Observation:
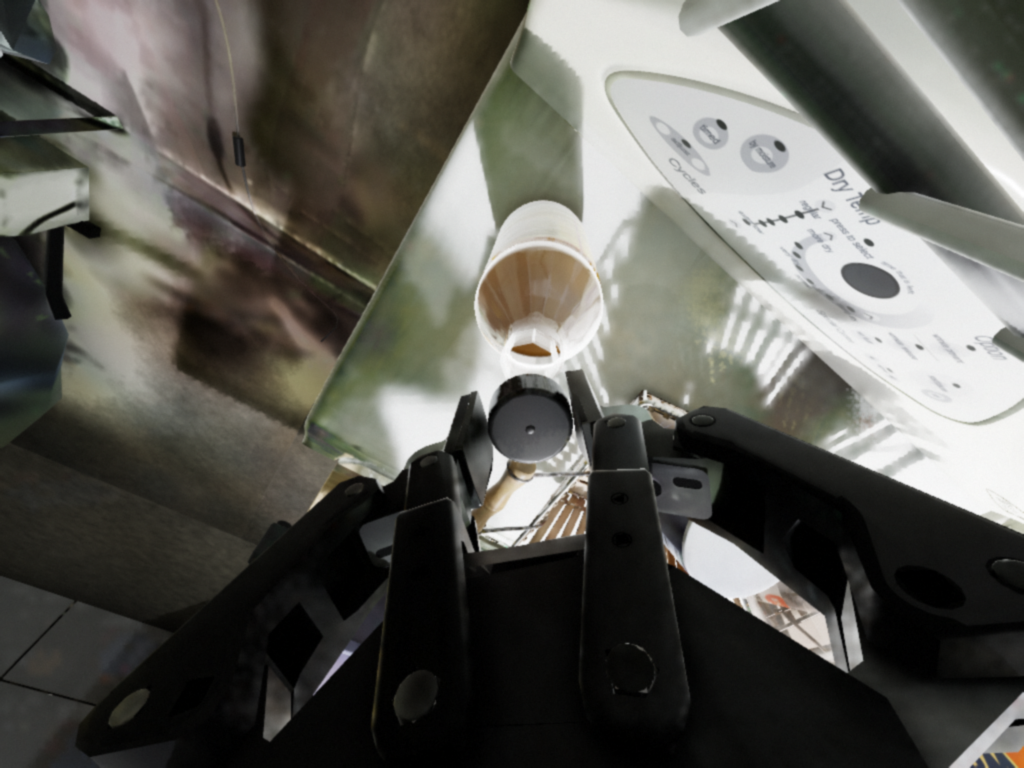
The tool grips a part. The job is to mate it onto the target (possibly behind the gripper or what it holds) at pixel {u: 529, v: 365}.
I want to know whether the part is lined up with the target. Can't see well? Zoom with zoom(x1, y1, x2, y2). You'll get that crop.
zoom(460, 290, 610, 440)
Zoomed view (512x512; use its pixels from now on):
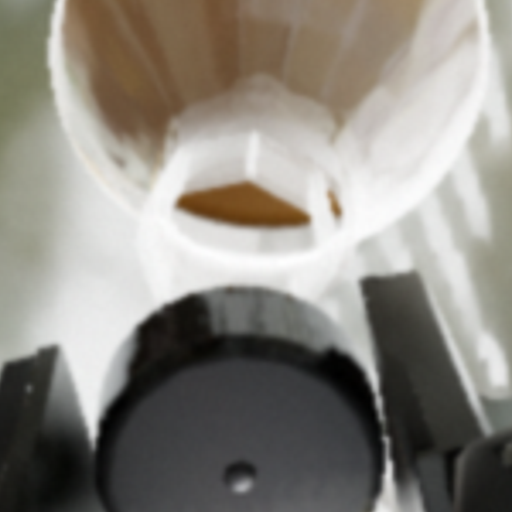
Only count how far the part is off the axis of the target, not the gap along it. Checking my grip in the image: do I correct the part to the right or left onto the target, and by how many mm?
Left, 1.8 mm
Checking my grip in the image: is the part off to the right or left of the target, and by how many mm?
Right, 1.8 mm
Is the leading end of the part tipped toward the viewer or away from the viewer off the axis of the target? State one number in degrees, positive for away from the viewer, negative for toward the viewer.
11
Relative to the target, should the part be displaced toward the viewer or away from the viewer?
Toward the viewer
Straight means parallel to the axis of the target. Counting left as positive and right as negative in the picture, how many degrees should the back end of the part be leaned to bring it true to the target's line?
3°
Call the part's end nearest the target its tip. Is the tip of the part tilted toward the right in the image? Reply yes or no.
no
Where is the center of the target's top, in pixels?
(235, 258)
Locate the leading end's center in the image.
(236, 413)
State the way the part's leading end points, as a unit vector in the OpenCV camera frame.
[0.03, -0.42, 0.91]
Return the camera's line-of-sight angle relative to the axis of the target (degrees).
33
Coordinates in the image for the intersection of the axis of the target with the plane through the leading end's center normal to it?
(221, 393)
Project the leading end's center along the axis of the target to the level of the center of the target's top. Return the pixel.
(248, 276)
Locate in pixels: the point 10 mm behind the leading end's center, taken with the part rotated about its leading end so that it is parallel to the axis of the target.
(230, 475)
